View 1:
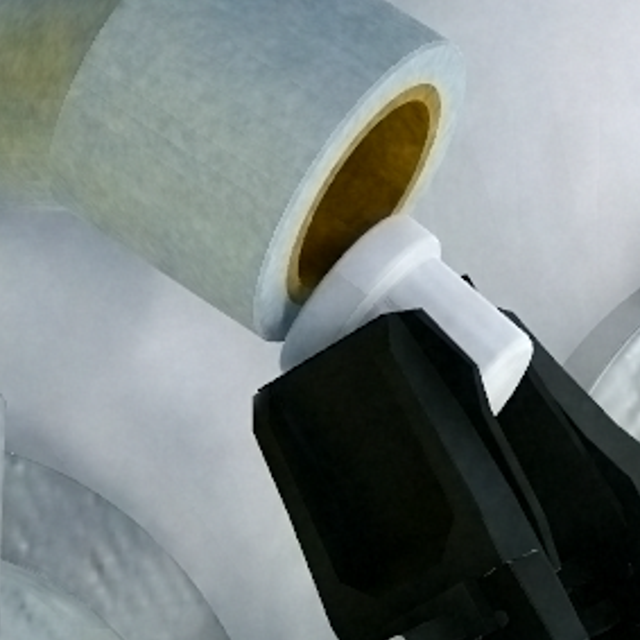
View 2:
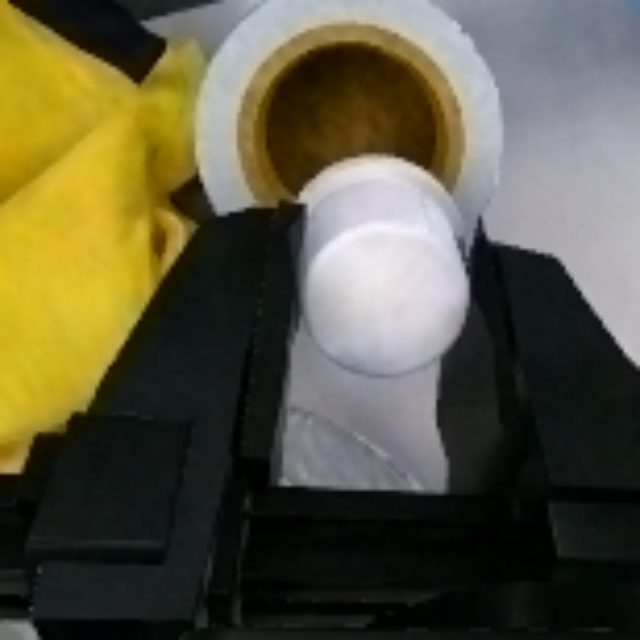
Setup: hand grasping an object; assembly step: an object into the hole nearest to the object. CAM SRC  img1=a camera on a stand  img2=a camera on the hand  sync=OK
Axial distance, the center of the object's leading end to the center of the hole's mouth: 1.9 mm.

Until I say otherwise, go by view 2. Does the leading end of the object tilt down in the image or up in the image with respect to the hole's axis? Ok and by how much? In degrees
6° up

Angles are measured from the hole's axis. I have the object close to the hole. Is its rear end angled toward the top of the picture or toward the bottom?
Bottom

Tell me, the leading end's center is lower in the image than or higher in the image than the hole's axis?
lower

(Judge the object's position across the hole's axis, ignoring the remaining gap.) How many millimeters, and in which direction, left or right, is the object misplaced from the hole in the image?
2.8 mm, right

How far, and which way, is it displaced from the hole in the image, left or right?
2.8 mm right
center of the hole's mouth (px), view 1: (364, 194)
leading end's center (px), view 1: (342, 292)
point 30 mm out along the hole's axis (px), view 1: (560, 320)
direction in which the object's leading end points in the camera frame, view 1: [-0.76, -0.60, 0.25]
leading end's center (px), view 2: (374, 242)
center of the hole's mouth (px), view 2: (352, 143)
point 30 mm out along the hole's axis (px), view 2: (354, 167)
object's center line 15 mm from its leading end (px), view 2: (381, 278)
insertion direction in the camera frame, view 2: [-0.10, -0.28, 0.95]
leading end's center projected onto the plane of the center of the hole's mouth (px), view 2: (373, 239)
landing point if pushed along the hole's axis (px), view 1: (330, 284)

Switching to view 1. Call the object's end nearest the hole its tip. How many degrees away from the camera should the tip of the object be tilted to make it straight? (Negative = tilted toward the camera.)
3°
